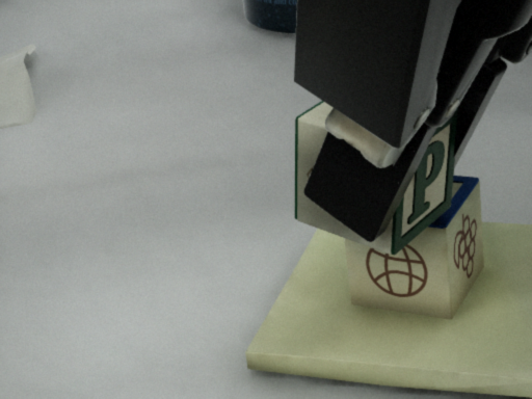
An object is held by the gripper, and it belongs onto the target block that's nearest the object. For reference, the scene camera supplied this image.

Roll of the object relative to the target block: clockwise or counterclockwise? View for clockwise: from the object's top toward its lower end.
Clockwise
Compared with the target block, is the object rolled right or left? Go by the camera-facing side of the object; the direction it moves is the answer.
Left
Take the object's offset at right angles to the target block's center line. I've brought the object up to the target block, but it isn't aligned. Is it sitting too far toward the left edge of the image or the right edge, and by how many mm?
The left edge, 10.4 mm
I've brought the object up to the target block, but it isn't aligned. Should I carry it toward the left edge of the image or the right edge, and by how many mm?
The right edge, 10.4 mm
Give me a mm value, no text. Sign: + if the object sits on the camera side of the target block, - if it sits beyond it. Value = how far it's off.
17.4
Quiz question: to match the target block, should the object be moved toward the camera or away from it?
Away from it
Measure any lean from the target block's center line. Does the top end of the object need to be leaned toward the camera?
No
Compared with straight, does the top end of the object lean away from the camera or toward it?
toward
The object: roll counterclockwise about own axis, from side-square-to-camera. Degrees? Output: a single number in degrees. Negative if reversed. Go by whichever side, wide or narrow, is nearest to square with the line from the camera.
-30
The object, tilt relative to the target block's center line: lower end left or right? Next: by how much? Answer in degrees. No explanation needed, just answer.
Left, 7 deg
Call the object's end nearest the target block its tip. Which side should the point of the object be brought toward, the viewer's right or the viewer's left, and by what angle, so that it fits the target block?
The viewer's right, 7°
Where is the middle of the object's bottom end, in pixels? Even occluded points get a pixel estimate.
(373, 213)
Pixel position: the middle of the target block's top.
(411, 195)
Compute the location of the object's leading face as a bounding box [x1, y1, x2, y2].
[294, 175, 451, 257]
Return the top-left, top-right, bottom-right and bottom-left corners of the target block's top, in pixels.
(380, 168), (480, 177), (446, 226), (340, 214)
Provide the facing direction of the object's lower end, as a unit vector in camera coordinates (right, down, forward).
[0.01, 0.86, 0.50]
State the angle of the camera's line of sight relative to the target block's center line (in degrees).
64 deg
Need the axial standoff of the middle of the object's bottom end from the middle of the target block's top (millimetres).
4.3 mm
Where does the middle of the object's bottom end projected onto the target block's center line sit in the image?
(410, 181)
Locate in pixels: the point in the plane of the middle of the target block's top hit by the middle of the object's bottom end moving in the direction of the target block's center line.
(374, 228)
